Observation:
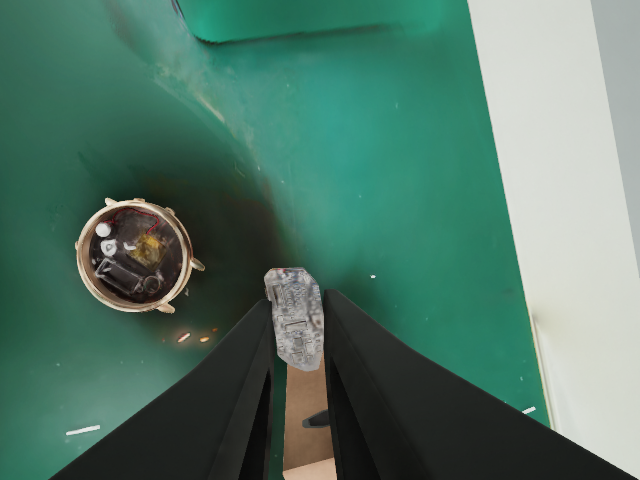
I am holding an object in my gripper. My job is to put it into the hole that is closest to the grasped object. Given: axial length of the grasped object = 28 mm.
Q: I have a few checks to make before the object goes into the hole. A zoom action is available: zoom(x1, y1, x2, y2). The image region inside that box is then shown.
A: zoom(210, 220, 460, 470)
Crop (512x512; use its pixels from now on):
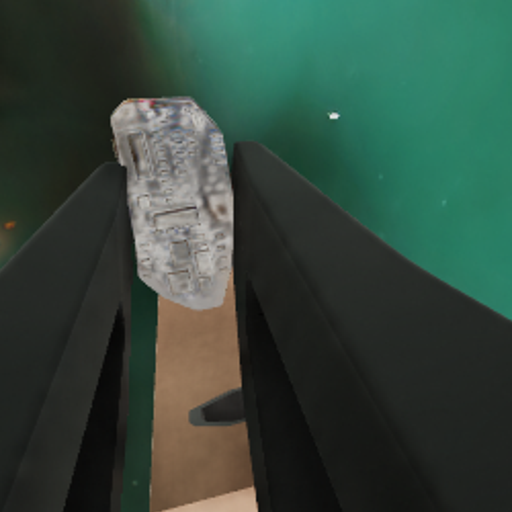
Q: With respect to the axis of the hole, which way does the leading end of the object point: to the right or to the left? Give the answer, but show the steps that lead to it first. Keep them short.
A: Leading end at (204, 307)
20 mm back along its center line: (171, 163)
If it were straight, that would be at (152, 168)
The difference has a component of 19.2 px to the right
At about 9.18 px/mm, that's 19.2 / 9.18 = 2.1 mm
Its tail end leans asin(2.1 / 20) = 6° that way, so its leading end points to the left
Answer: Left
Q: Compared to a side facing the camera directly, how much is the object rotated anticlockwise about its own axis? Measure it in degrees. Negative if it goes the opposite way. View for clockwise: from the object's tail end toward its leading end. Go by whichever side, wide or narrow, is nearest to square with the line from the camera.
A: -7
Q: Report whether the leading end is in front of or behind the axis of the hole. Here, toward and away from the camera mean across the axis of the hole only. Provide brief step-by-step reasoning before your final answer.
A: Leading end at (204, 307), hole at (258, 399)
Gap along the axis ≈ 12.7 mm
Pushed straight in, it lands at (232, 383)
Its miss has a component of 25.0 px away from the viewer
Scale that way ≈ 6.59 px/mm
Offset = 25.0 / 6.59 = 3.8 mm
Answer: Behind
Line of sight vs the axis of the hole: 42°
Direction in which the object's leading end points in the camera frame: [0.17, 0.93, 0.33]
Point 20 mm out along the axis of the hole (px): (212, 270)
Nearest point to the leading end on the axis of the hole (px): (230, 320)
